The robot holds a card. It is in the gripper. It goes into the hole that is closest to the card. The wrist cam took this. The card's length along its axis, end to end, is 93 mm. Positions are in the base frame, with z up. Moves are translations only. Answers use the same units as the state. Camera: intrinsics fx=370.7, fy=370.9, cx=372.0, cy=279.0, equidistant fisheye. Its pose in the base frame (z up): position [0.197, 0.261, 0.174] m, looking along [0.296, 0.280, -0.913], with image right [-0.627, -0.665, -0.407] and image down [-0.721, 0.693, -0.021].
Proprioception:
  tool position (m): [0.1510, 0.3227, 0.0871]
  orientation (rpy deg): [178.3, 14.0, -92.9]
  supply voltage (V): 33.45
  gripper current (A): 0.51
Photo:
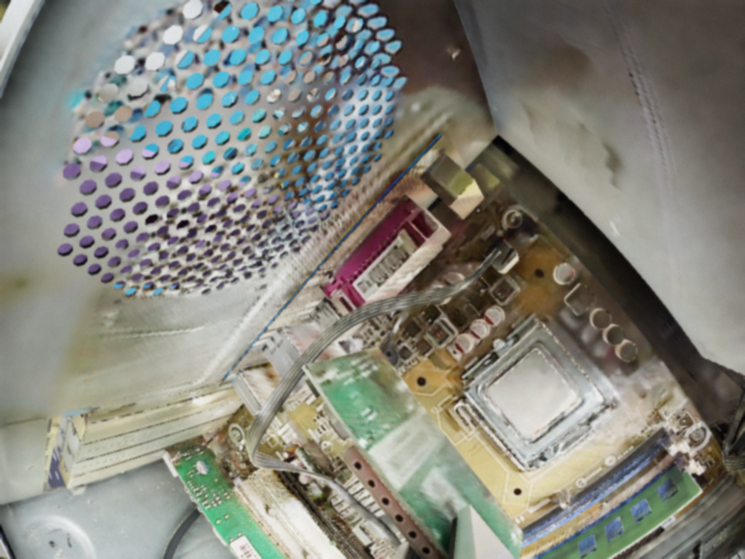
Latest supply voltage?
33.45 V
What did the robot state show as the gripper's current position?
[0.1510, 0.3227, 0.0871]
